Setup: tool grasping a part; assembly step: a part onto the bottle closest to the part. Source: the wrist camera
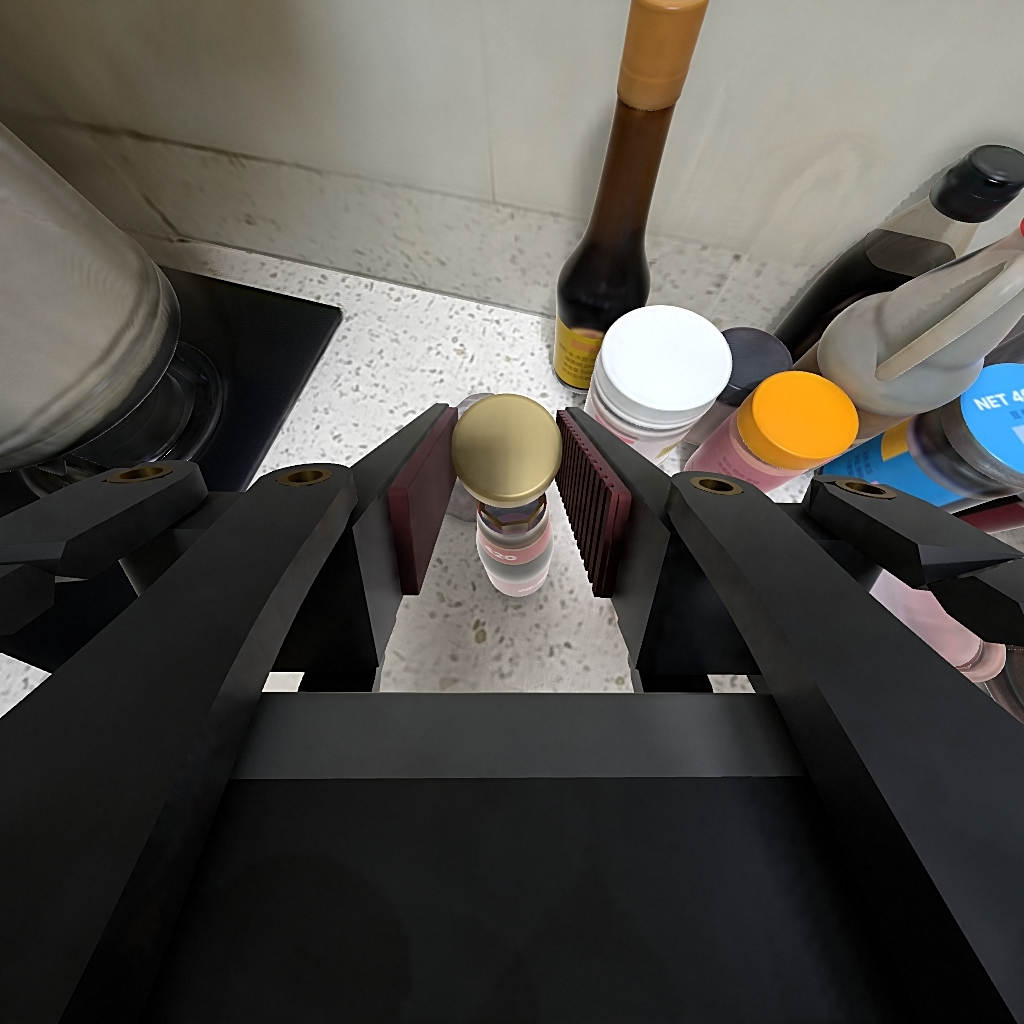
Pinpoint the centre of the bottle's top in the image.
(510, 494)
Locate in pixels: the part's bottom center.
(506, 457)
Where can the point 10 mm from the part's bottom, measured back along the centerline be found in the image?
(507, 447)
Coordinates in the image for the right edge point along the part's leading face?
(557, 452)
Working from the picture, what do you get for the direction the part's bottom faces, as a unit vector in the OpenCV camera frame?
[-0.03, 0.15, 0.99]
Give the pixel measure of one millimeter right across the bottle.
2.4
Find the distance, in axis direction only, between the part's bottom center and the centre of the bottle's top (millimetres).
33.7 mm
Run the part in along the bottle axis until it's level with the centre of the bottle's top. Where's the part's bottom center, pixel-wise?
(510, 494)
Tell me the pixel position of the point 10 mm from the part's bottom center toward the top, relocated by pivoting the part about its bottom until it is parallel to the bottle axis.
(505, 442)
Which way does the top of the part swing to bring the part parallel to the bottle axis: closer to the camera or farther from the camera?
farther
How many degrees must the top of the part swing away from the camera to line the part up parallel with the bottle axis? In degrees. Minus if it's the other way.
+10
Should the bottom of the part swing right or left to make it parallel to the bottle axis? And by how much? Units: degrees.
right, 3°
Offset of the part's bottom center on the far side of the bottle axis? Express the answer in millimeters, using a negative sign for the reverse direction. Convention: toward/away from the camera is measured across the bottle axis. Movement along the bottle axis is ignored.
+0.1
